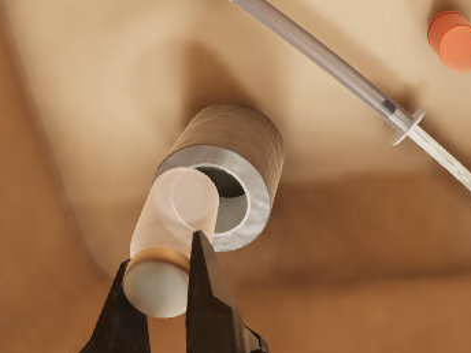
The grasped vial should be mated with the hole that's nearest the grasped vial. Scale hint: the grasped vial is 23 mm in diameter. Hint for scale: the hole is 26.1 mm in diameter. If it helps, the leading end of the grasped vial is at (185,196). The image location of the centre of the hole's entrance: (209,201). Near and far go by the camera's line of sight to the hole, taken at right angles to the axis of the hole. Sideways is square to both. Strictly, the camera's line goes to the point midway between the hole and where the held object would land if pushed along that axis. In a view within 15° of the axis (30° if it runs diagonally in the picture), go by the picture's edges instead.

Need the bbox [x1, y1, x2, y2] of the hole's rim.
[172, 166, 247, 233]
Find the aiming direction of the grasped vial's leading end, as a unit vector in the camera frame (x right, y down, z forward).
[0.10, -0.53, 0.84]
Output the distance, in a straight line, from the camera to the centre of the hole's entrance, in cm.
19.3 cm
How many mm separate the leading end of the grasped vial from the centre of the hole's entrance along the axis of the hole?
2.8 mm
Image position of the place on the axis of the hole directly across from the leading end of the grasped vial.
(207,204)
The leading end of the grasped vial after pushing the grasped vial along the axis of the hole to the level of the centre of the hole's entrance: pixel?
(187,192)
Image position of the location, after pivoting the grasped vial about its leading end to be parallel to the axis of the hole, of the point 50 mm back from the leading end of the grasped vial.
(137,284)
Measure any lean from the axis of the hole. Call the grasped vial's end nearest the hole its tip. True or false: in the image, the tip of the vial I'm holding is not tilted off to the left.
False
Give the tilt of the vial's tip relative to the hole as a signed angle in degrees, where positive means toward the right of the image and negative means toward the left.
-6.5°
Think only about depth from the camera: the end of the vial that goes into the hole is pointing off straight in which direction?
Away from the camera
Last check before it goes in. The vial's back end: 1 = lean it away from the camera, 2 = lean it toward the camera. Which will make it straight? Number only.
1
